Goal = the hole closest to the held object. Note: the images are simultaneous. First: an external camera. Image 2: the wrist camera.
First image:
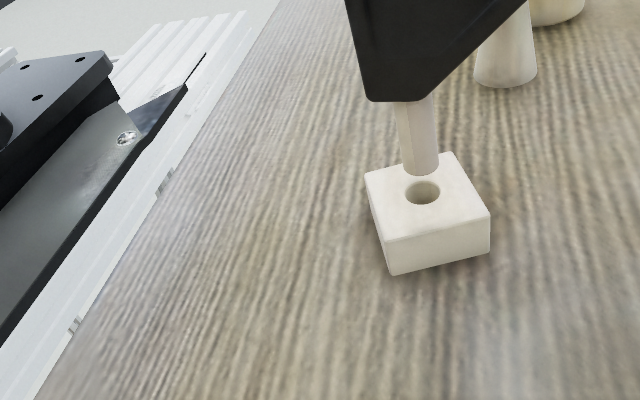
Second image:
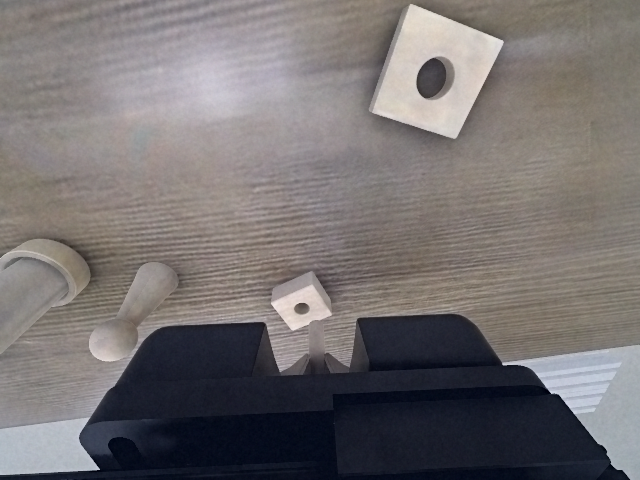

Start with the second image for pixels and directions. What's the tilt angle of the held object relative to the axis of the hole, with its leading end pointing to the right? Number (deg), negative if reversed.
+1

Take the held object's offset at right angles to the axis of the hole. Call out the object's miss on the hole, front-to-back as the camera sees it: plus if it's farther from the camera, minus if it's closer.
-2.5 mm

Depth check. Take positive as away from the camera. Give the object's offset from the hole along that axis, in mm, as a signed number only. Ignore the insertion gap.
-2.5
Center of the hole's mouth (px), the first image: (422, 191)
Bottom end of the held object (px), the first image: (421, 166)
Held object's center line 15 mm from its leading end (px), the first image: (414, 114)
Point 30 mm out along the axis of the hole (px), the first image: (412, 100)
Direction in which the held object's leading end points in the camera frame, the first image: [0.23, 0.74, 0.63]
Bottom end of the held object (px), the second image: (316, 324)
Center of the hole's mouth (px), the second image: (301, 309)
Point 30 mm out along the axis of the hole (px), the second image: (301, 347)
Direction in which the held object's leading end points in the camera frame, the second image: [-0.03, -0.51, 0.86]
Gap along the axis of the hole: 16.4 mm
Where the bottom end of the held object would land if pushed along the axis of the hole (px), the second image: (315, 305)
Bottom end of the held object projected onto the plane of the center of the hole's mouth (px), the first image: (426, 213)
